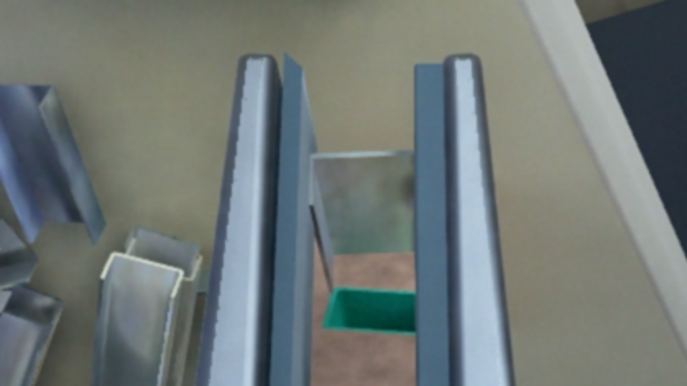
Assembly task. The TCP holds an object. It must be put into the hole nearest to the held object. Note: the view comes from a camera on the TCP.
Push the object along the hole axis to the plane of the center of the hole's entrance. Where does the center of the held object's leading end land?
(381, 324)

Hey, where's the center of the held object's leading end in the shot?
(374, 270)

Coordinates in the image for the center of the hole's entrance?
(378, 310)

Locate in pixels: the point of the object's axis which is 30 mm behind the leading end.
(365, 193)

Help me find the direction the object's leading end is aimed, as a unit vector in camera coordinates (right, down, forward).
[-0.02, 0.38, 0.93]

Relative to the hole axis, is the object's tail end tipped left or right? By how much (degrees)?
0°

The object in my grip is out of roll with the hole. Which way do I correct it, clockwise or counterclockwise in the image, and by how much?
Clockwise, by 10°.

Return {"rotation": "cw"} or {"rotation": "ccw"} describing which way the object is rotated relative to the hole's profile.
{"rotation": "ccw"}

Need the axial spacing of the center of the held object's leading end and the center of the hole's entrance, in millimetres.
12 mm

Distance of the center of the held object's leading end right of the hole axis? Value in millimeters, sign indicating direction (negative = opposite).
0

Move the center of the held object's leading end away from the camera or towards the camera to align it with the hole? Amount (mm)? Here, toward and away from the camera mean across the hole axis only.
away, 3 mm

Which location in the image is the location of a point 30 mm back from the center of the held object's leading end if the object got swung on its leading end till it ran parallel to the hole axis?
(352, 102)

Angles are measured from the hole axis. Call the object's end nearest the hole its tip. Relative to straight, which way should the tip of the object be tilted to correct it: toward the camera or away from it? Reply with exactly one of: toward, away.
toward

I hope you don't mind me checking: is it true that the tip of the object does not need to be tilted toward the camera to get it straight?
No
